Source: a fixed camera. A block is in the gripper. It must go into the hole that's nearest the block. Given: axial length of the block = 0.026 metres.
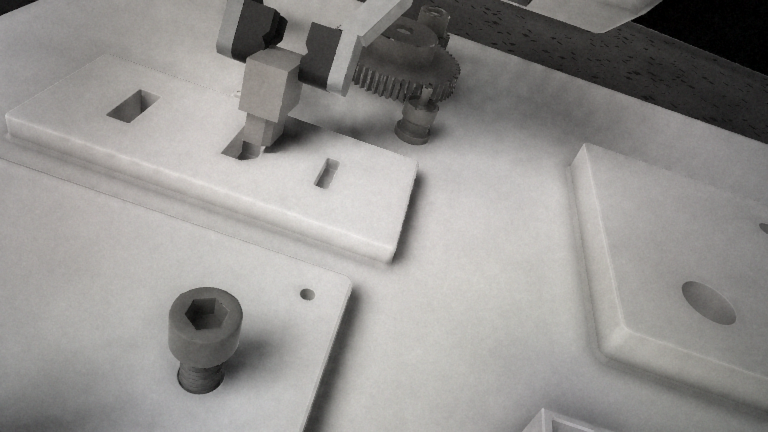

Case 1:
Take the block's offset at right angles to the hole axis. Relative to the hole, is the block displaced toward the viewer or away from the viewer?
Away from the viewer
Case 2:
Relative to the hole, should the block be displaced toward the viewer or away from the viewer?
Toward the viewer
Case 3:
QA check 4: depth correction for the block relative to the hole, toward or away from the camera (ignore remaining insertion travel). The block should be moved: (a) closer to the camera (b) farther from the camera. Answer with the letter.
a
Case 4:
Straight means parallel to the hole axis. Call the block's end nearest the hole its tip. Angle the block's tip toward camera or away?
away
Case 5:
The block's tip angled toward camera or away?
toward
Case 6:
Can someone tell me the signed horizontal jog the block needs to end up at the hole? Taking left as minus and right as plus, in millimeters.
-4.6 mm
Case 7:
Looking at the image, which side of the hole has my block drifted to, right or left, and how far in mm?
Right, 4.6 mm
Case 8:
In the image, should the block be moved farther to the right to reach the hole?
No
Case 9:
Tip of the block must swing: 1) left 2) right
2
